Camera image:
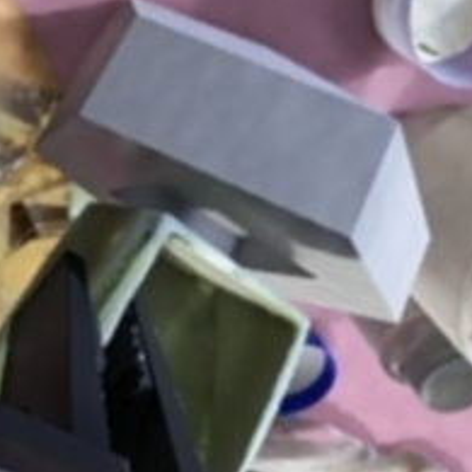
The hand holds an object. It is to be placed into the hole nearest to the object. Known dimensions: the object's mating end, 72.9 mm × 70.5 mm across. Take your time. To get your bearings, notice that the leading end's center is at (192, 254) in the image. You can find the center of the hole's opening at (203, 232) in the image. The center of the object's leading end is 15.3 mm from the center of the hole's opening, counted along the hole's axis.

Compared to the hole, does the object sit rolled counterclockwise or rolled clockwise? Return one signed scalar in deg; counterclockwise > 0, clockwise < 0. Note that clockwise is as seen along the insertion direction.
-6
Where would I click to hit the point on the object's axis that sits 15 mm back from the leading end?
(171, 291)
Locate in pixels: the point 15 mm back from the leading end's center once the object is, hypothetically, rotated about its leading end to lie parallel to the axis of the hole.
(174, 292)
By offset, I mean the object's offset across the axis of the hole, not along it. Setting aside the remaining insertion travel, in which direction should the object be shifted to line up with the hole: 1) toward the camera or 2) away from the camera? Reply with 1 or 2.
2
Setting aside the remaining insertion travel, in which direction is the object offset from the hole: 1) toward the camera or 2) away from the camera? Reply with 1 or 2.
1
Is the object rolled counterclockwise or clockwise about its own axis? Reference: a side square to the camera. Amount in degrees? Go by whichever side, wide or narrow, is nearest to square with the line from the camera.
31° clockwise
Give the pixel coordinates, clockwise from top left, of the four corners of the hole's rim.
(101, 190), (166, 179), (325, 282), (227, 266)
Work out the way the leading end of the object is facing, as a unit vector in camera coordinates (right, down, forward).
[0.51, -0.83, 0.22]
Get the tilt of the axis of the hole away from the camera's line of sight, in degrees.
78
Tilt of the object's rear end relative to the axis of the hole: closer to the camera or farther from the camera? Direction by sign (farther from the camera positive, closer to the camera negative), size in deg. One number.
0
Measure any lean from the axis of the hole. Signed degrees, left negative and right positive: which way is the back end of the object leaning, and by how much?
-4°
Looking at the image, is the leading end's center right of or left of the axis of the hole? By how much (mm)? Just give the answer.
0.3 mm right
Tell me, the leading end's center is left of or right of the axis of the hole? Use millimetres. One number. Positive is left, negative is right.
-0.3
